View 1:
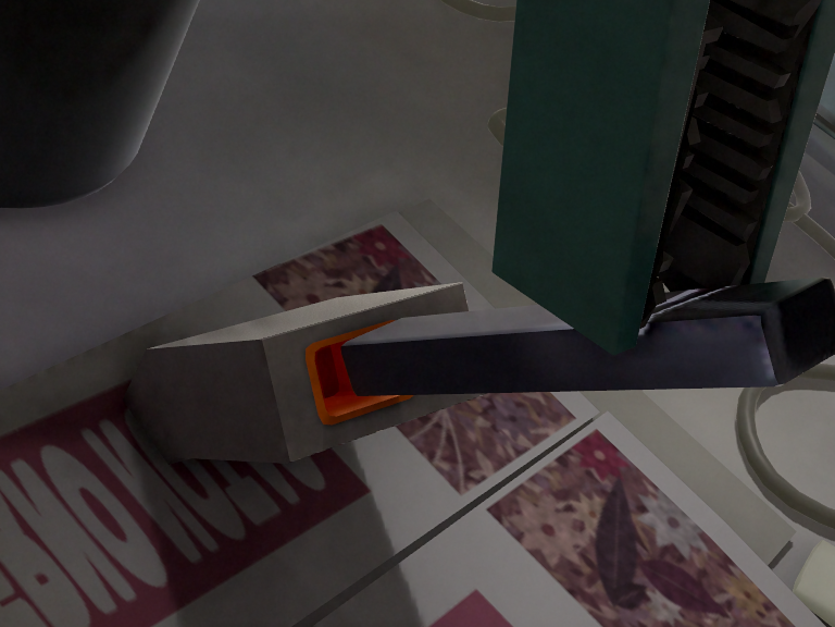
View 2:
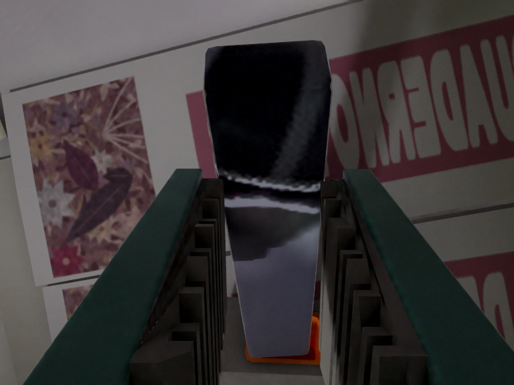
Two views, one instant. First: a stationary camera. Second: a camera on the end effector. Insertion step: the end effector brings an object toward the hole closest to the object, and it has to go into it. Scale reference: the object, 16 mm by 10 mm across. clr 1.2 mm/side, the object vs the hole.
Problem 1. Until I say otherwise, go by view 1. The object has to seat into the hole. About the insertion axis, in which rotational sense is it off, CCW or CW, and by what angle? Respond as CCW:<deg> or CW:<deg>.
CCW:5
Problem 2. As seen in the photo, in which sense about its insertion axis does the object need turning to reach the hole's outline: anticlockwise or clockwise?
clockwise
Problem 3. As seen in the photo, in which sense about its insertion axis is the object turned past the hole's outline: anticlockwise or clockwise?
anticlockwise
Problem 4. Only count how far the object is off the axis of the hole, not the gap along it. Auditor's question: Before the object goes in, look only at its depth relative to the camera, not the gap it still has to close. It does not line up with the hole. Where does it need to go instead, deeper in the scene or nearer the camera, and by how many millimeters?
Nearer the camera, 2 mm
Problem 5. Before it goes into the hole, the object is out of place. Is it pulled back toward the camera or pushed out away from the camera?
Pushed out
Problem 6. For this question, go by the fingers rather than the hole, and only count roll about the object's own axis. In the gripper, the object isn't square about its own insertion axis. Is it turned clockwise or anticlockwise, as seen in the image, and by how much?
anticlockwise, 3°
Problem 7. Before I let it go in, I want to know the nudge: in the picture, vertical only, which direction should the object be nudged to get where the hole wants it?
Down
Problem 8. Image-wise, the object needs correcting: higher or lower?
Lower
